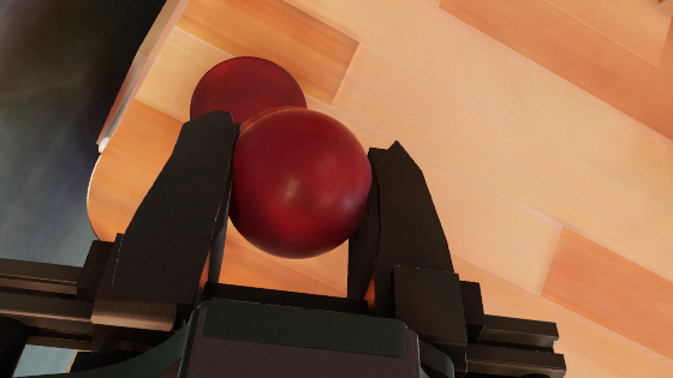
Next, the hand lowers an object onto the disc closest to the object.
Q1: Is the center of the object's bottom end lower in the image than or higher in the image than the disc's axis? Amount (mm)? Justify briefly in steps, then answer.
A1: Leading end at [289, 174], disc at [251, 112]
Gap along the axis ≈ 34.6 mm
Pushed straight on, it lands at [266, 186]
Its miss has a component of 72.8 px toward the bottom of the picture
Scale that way ≈ 2.94 px/mm
Offset = 72.8 / 2.94 = 24.8 mm
Final answer: lower, 24.8 mm

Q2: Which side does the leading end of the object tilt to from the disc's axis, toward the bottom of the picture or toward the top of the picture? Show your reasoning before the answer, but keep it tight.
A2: Leading end at [289, 174]
50 mm back along its center line: [297, 182]
If it were straight, that would be at [338, 148]
The difference has a component of 34.9 px toward the bottom of the picture
At about 4.58 px/mm, that's 34.9 / 4.58 = 7.6 mm
Its rear end leans asin(7.6 / 50) = 9° that way, so its leading end points toward the top of the picture
Final answer: up

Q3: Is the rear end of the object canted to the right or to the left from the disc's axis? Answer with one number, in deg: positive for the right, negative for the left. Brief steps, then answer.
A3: Leading end at [289, 174]
50 mm back along its center line: [297, 182]
If it were straight, that would be at [338, 148]
The difference has a component of 38.9 px to the left
At about 4.48 px/mm, that's 38.9 / 4.48 = 8.7 mm
Its rear end leans asin(8.7 / 50) = 10° that way, so its leading end points to the right
Final answer: -10
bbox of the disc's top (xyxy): [189, 55, 308, 171]
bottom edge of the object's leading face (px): [287, 243]
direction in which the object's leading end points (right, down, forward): [-0.15, 0.05, 0.99]
